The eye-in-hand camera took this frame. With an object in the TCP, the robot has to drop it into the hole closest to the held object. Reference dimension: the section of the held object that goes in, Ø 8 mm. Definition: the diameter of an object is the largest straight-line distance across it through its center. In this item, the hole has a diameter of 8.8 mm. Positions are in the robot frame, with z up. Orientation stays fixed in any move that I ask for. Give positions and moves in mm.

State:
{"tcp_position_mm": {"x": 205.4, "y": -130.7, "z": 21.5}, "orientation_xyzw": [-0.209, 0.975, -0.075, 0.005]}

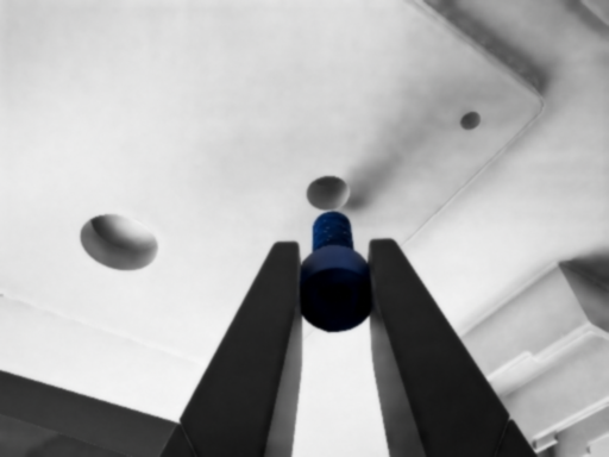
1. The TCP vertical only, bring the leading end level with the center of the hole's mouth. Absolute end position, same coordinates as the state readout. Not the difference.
{"x": 205.4, "y": -130.7, "z": 16.1}
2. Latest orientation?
[-0.209, 0.975, -0.075, 0.005]
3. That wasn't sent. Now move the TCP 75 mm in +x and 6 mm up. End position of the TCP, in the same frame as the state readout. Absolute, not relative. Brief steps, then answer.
Now at {"x": 205.4, "y": -130.7, "z": 21.5}
Move by {"x": 75.0, "y": 0.0, "z": 6.0}
x: 205.4 + 75.0 = 280.4
y: -130.7 + 0.0 = -130.7
z: 21.5 + 6.0 = 27.5
Final answer: {"x": 280.4, "y": -130.7, "z": 27.5}
